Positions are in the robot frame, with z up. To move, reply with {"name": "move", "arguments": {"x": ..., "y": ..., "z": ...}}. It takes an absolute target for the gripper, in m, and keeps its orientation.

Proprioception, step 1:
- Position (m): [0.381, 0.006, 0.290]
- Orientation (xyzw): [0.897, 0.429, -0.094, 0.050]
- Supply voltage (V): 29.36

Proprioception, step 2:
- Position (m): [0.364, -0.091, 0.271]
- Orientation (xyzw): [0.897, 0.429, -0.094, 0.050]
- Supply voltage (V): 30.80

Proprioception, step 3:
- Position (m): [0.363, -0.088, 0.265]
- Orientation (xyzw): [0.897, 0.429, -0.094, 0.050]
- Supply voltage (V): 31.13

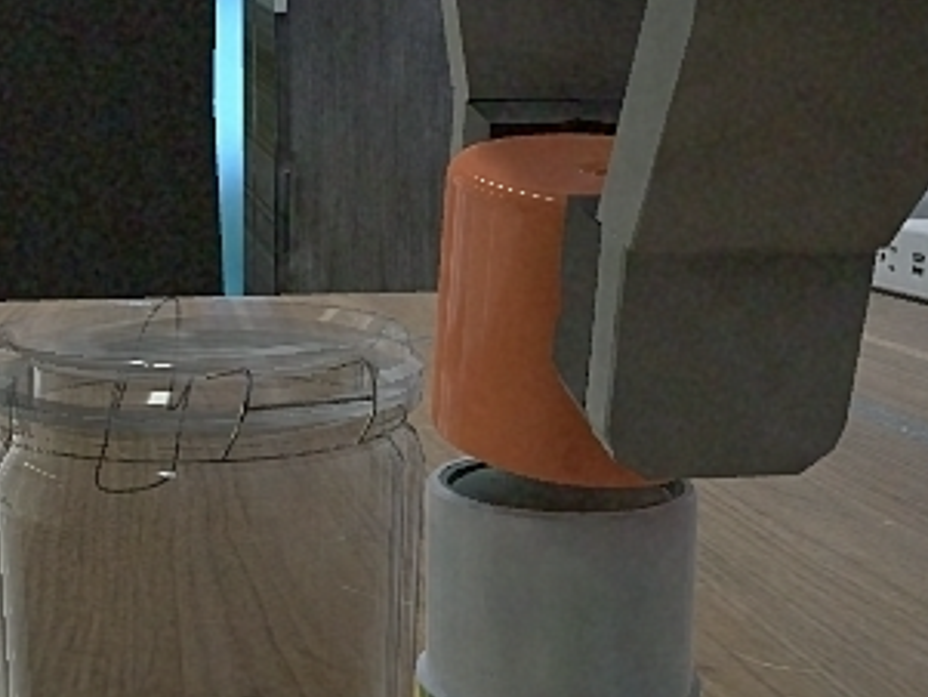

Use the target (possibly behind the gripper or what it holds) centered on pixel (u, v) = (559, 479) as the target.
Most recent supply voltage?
31.13 V
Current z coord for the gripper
0.265 m
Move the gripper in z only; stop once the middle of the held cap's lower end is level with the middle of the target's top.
{"name": "move", "arguments": {"x": 0.363, "y": -0.088, "z": 0.260}}
